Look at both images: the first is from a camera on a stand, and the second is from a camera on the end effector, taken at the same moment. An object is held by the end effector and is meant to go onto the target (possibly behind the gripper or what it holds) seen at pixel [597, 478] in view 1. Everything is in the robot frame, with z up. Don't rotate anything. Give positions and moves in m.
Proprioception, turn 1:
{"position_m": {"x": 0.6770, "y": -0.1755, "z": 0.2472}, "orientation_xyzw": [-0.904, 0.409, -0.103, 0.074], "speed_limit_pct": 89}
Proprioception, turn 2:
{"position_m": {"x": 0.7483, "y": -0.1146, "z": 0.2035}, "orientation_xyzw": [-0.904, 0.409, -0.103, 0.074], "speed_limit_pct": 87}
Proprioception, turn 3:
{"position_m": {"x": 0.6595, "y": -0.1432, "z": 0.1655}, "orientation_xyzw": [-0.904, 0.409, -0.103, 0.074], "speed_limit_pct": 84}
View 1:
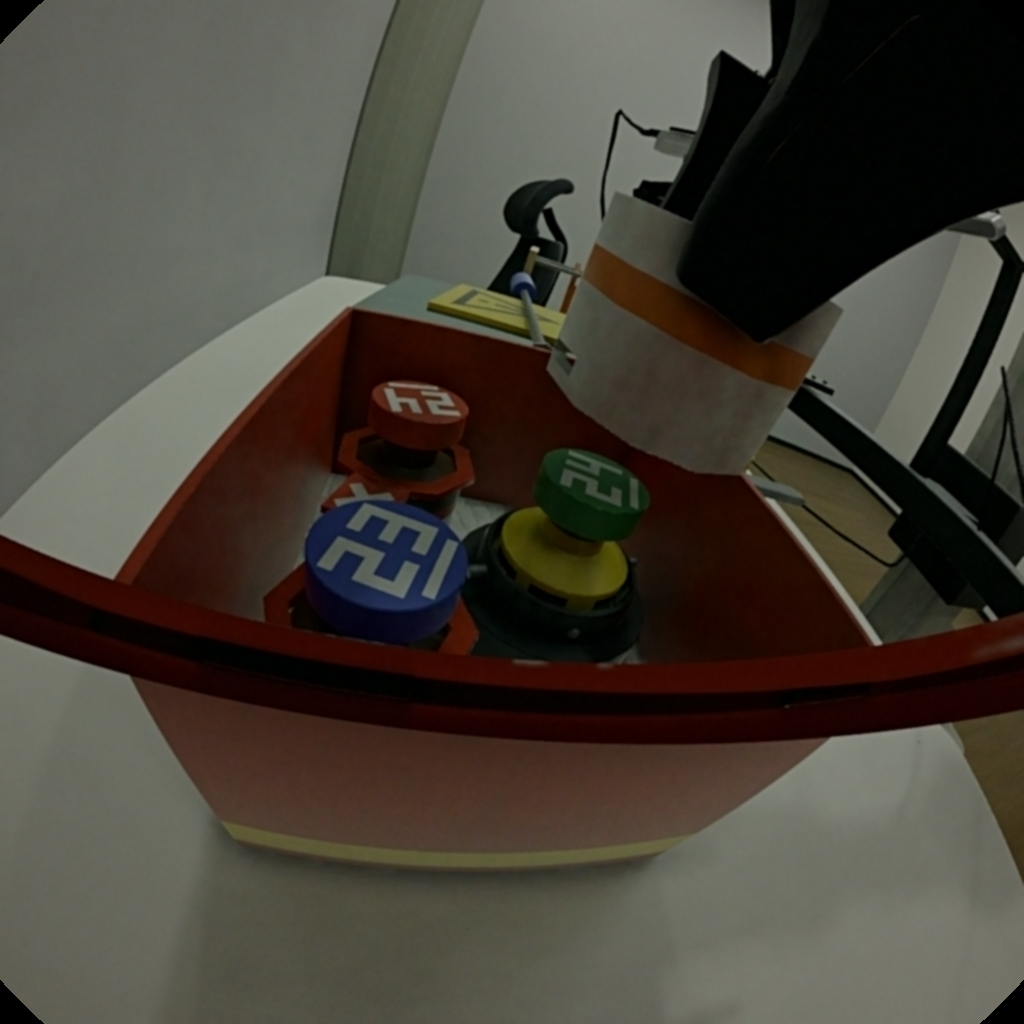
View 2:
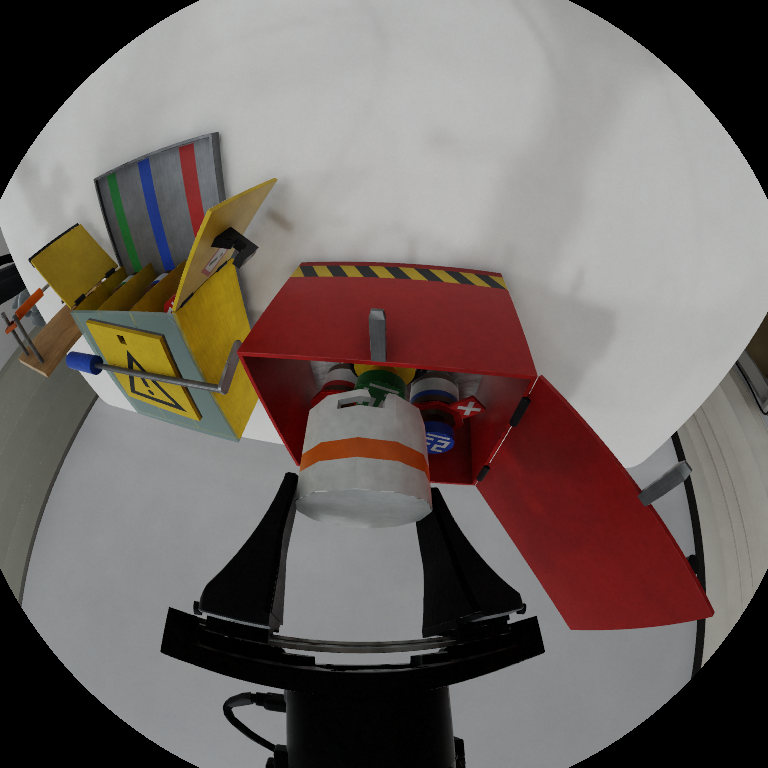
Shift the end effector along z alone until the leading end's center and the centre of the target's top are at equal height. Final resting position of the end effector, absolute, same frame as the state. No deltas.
{"x": 0.6595, "y": -0.1432, "z": 0.1395}

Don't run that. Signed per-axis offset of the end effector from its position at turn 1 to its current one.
{"x": -0.0175, "y": 0.0323, "z": -0.0817}
